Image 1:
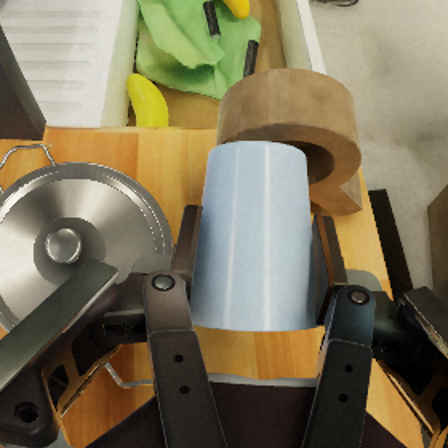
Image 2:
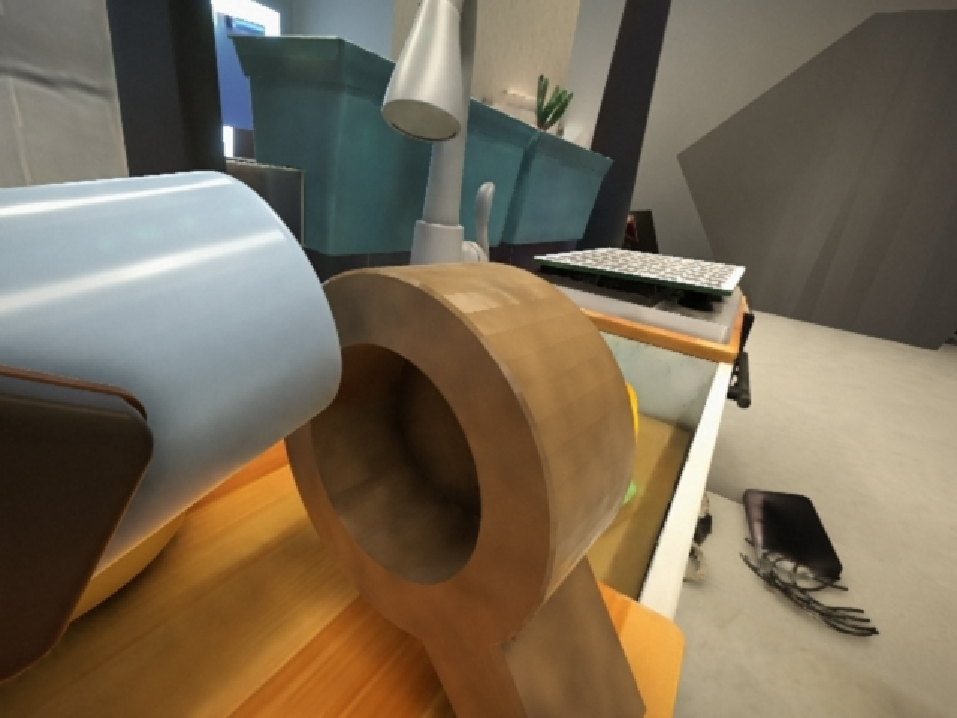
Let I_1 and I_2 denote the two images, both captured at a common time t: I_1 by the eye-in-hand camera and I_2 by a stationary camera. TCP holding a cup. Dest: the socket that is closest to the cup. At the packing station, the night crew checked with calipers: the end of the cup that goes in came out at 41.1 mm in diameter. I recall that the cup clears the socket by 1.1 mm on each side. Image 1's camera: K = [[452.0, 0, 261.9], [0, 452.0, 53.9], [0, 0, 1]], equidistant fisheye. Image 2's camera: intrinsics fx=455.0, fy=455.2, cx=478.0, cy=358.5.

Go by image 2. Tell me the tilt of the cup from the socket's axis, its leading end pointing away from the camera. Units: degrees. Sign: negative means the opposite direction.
-7
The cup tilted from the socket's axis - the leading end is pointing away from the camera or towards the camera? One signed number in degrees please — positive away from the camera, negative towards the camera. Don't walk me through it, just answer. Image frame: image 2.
-7
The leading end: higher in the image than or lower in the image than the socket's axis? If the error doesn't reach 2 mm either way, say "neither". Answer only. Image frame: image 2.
Higher
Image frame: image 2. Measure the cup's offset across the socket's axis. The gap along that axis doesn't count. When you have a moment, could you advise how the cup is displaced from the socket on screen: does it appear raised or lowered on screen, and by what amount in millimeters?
Raised, 31.3 mm
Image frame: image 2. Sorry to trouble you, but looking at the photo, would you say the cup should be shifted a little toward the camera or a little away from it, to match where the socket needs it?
toward
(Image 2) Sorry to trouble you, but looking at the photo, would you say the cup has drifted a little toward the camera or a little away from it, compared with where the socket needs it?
away
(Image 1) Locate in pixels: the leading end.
[257, 154]
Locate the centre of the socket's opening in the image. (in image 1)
[288, 166]
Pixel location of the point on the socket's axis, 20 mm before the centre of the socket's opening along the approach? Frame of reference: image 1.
[288, 205]
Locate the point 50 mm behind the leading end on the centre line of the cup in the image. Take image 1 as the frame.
[253, 283]
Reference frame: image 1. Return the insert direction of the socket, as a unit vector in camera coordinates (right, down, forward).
[0.02, -0.71, 0.70]
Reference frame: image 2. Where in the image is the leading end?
[264, 300]
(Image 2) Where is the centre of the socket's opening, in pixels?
[382, 465]
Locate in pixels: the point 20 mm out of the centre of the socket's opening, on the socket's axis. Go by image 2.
[272, 519]
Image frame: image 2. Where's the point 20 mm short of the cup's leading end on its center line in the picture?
[118, 357]
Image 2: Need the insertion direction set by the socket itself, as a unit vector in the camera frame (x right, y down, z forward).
[0.61, -0.20, 0.77]
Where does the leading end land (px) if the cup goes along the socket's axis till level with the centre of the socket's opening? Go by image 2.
[328, 293]
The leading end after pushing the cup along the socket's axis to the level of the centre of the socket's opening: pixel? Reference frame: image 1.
[257, 131]
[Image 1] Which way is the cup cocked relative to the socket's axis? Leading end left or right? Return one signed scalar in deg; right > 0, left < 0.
1
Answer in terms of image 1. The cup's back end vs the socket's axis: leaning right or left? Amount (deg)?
Left, 1°
